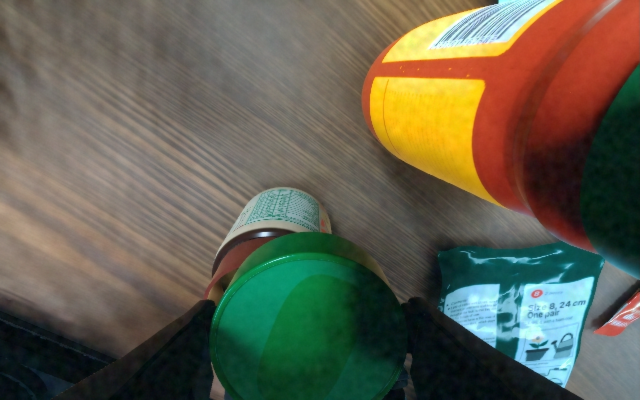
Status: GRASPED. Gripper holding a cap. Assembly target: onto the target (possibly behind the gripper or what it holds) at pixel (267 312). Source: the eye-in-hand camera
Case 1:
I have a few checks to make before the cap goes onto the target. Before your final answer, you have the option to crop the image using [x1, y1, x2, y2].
[130, 10, 520, 400]
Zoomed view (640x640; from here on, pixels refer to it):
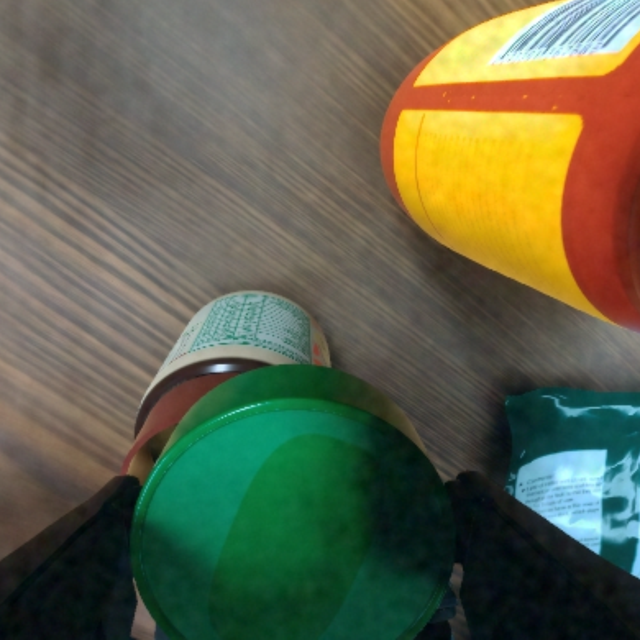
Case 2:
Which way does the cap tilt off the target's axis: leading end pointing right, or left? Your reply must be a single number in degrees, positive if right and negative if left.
1
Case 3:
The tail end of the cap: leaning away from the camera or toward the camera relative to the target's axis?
toward
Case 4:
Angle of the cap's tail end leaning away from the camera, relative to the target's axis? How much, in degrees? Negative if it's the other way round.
-13
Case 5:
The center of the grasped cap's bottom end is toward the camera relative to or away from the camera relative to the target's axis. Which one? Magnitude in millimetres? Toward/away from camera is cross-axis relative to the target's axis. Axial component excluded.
toward, 15 mm
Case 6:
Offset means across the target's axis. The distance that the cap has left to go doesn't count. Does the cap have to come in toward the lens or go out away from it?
out
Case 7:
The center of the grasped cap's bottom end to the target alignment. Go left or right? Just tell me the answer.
left
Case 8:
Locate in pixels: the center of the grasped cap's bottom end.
(295, 493)
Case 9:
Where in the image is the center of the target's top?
(226, 496)
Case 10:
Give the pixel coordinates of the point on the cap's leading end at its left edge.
(159, 479)
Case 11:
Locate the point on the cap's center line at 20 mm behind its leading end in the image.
(294, 552)
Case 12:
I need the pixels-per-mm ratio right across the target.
3.6
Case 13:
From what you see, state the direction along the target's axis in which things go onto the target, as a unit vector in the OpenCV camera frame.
[-0.02, -0.40, 0.92]
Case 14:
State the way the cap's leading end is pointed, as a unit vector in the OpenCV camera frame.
[-0.03, -0.18, 0.98]
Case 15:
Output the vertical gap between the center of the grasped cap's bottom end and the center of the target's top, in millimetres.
11 mm
